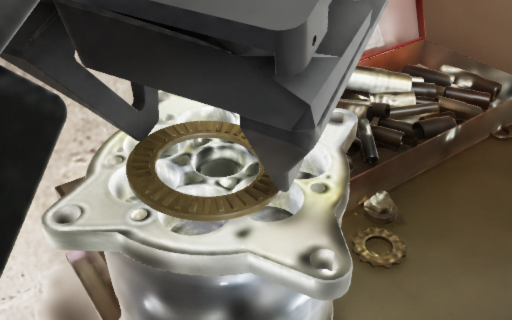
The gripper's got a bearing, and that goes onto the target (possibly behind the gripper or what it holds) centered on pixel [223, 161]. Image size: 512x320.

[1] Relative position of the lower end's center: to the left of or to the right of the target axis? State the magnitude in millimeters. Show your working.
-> Lower end at [207, 166], target at [223, 161]
Gap along the axis ≈ 11.6 mm
Pushed straight on, it lands at [209, 188]
Its miss has a component of 16.1 px left
Scale that way ≈ 2.26 px/mm
Offset = 16.1 / 2.26 = 7.1 mm
Final answer: 7.1 mm left

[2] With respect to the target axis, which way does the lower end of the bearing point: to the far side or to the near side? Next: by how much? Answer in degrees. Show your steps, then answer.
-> Lower end at [207, 166]
10 mm back along its center line: [208, 146]
If it were straight, that would be at [206, 146]
The difference has a component of 0.2 px to the near side
At about 1.39 px/mm, that's 0.2 / 1.39 = 0.1 mm
Its rear end leans asin(0.1 / 10) = 1° that way, so its lower end points to the far side
Final answer: 1° to the far side

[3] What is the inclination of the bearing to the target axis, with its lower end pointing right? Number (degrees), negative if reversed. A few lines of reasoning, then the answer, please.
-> Lower end at [207, 166]
10 mm back along its center line: [208, 146]
If it were straight, that would be at [206, 146]
The difference has a component of 1.6 px right
At about 2.49 px/mm, that's 1.6 / 2.49 = 0.6 mm
Its rear end leans asin(0.6 / 10) = 3° that way, so its lower end points left
Final answer: -3

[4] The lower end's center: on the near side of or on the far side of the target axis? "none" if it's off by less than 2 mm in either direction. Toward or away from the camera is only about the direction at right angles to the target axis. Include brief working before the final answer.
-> Lower end at [207, 166], target at [223, 161]
Gap along the axis ≈ 11.6 mm
Pushed straight on, it lands at [209, 188]
Its miss has a component of 26.5 px to the near side
Scale that way ≈ 1.36 px/mm
Offset = 26.5 / 1.36 = 19.5 mm
Final answer: near side
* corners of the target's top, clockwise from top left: [149, 87], [367, 111], [348, 284], [27, 229]
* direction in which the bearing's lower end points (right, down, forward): [-0.06, 0.81, 0.59]
